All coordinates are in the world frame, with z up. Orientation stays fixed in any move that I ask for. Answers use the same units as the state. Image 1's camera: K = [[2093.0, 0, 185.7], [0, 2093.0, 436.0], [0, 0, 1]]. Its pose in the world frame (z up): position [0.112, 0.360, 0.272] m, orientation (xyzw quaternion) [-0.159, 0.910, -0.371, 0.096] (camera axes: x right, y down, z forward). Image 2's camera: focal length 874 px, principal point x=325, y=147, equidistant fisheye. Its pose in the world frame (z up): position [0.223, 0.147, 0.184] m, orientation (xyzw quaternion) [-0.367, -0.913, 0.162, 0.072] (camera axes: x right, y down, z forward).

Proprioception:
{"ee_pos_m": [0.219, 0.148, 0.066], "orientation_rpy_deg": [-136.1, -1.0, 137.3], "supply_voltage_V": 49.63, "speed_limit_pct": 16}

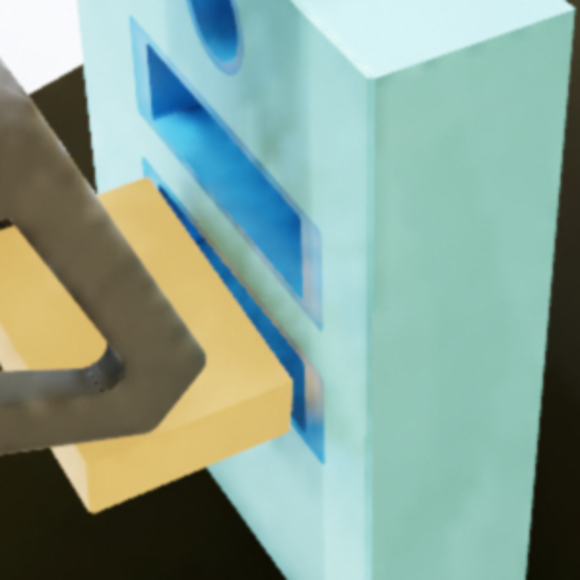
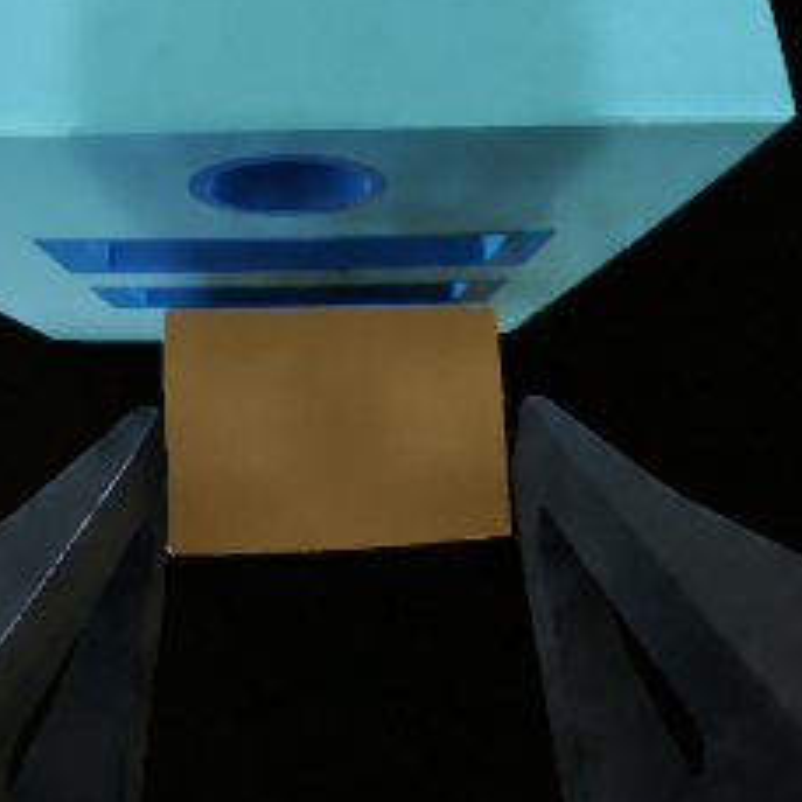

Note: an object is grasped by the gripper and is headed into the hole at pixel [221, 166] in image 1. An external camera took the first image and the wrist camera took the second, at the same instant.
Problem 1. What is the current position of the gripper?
[0.219, 0.148, 0.066]
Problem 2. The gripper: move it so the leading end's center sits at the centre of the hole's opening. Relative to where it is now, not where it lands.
[0.001, -0.006, 0.022]
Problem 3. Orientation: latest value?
[-136.1, -1.0, 137.3]
